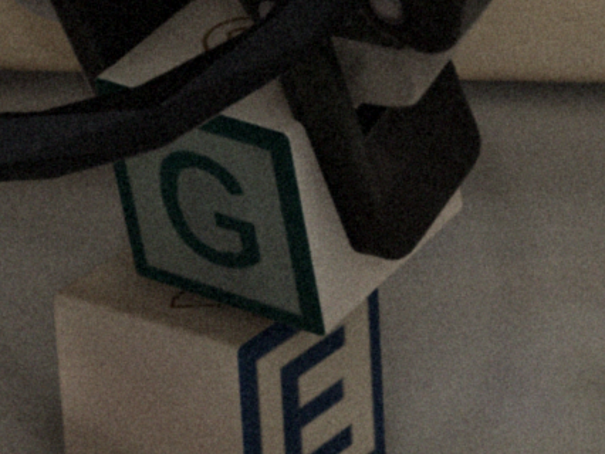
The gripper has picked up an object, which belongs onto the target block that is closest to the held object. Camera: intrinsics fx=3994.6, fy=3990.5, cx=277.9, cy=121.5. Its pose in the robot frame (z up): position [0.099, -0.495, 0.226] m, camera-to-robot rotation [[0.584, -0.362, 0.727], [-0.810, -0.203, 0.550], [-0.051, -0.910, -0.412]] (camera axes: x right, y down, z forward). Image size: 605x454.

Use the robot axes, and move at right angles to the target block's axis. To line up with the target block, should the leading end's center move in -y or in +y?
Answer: +y
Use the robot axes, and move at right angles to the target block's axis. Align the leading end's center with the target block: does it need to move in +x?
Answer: No
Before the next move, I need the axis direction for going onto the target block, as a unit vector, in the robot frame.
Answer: [0.00, 0.00, -1.00]
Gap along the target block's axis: 6 mm
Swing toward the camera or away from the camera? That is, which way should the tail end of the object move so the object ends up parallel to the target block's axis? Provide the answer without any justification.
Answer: Away
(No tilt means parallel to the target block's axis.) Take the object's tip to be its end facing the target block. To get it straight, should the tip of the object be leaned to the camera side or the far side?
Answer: Lean it 9° to the camera side.
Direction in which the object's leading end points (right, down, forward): [0.16, 0.82, 0.55]
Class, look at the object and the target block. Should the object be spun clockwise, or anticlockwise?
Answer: anticlockwise
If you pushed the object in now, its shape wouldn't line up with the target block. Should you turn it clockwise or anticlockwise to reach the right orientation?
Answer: Turn it anticlockwise.
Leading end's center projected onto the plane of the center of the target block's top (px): (302, 285)
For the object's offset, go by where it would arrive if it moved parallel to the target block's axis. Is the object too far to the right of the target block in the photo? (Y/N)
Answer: Y
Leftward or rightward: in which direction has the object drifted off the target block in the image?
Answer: Rightward
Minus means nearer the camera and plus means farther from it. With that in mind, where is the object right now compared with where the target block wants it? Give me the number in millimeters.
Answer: -5 mm
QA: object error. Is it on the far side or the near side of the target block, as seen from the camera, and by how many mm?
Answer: Near side, 5 mm
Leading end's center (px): (300, 243)
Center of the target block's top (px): (214, 273)
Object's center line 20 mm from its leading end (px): (275, 110)
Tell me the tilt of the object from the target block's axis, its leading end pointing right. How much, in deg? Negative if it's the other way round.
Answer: 6
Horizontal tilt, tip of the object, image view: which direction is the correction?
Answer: Left
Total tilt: 11°
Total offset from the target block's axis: 12 mm
